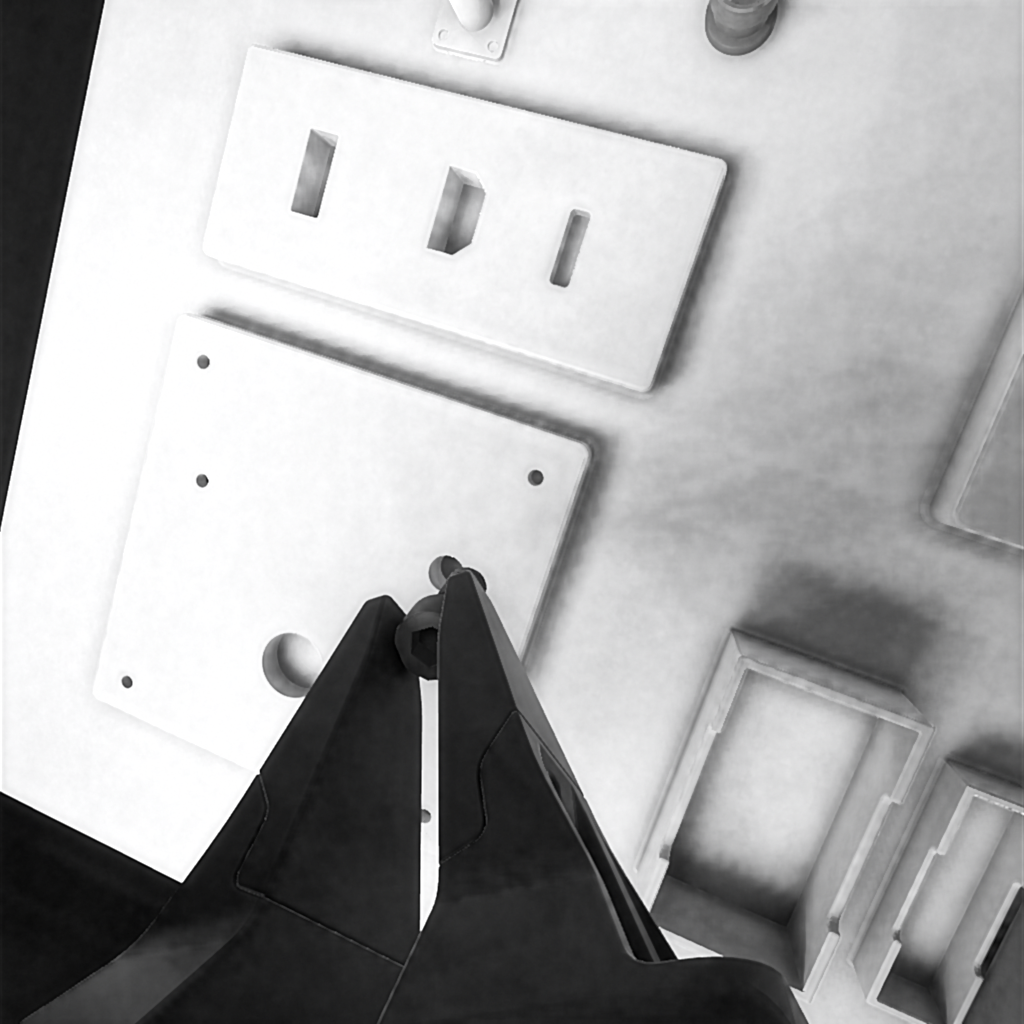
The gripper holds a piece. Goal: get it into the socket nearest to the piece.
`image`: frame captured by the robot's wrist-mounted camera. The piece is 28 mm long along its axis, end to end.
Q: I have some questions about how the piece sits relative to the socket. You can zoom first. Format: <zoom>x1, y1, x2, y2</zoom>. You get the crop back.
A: <zoom>370, 500, 570, 700</zoom>
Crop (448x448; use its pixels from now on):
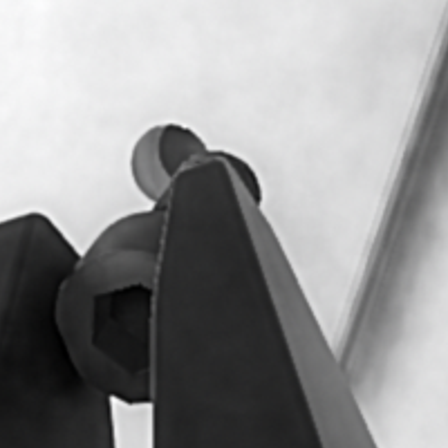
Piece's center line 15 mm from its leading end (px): [179, 256]
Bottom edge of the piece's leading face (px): [220, 232]
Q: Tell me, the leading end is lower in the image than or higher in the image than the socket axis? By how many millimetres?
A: 2 mm higher
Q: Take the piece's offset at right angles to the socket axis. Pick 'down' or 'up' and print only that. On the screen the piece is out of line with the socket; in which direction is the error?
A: up
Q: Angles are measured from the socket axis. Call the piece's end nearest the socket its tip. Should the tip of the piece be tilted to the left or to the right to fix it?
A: The tip should be tilted to the right.
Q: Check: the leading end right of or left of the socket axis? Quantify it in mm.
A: 12 mm right
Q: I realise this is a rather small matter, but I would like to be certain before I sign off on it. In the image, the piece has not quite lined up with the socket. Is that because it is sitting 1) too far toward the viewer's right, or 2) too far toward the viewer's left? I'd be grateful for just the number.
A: 1
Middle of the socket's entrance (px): [170, 165]
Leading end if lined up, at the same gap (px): [96, 209]
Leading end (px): [218, 190]
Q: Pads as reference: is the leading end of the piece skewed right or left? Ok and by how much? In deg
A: 0.0 degrees
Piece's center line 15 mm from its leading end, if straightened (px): [167, 226]
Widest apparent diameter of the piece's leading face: 90 px
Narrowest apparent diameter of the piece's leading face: 81 px
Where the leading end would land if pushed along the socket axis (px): [277, 147]
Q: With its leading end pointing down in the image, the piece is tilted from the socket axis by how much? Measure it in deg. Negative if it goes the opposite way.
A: -9.6
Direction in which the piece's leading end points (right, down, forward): [0.15, -0.26, 0.95]
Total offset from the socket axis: 12 mm
